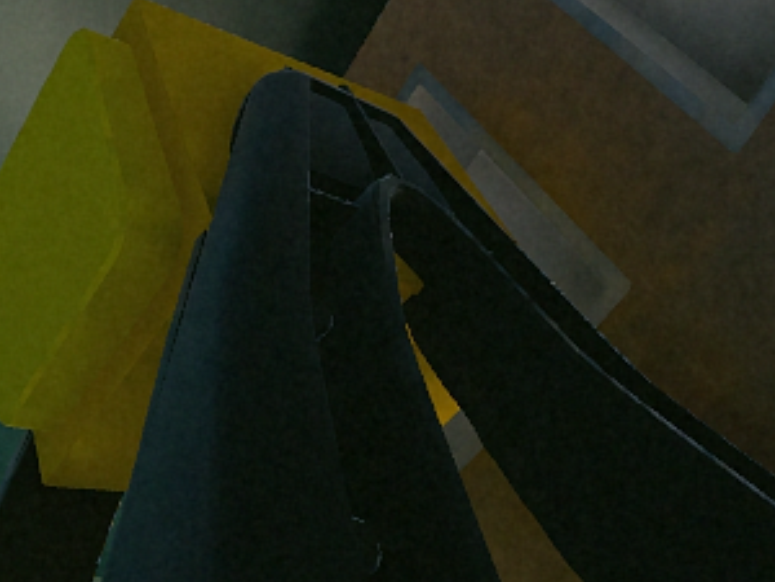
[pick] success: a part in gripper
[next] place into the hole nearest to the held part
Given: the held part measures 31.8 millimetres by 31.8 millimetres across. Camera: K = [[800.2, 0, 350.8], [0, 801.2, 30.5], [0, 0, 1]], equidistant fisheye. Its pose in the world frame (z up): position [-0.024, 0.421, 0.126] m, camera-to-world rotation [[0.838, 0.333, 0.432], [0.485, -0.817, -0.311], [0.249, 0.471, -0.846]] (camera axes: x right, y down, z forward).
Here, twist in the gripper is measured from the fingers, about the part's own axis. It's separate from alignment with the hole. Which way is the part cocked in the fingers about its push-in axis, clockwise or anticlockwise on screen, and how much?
anticlockwise, 8°

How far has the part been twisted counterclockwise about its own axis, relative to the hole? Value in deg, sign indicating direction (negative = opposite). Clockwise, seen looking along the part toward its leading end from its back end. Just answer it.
-1

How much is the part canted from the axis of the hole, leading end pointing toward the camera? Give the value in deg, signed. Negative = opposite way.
1

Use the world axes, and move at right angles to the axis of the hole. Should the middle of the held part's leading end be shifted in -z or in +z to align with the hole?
-z

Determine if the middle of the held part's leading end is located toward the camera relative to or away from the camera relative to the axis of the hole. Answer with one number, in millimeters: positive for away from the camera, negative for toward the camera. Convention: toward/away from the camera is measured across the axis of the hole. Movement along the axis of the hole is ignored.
-5.0

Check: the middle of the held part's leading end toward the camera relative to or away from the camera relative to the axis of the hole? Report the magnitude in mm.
Toward, 5.0 mm

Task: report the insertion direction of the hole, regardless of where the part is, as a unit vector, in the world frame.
[0.95, 0.00, -0.31]

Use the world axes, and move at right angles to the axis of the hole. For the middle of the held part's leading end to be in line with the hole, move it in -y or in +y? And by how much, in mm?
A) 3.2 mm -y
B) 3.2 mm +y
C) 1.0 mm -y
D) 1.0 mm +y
A

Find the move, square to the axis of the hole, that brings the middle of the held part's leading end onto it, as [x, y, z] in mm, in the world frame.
[-1.3, -3.2, -3.9]

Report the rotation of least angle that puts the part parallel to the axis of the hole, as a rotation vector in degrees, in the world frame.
[2, 9, 5]
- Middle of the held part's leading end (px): (398, 297)
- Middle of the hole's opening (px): (424, 285)
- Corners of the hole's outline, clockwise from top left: (419, 82), (609, 285), (426, 482), (291, 279)
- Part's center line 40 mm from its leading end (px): (65, 231)
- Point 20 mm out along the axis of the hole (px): (304, 294)
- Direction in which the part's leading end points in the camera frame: [0.73, 0.33, 0.59]
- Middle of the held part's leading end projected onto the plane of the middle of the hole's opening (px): (456, 291)
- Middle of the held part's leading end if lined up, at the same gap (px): (366, 290)
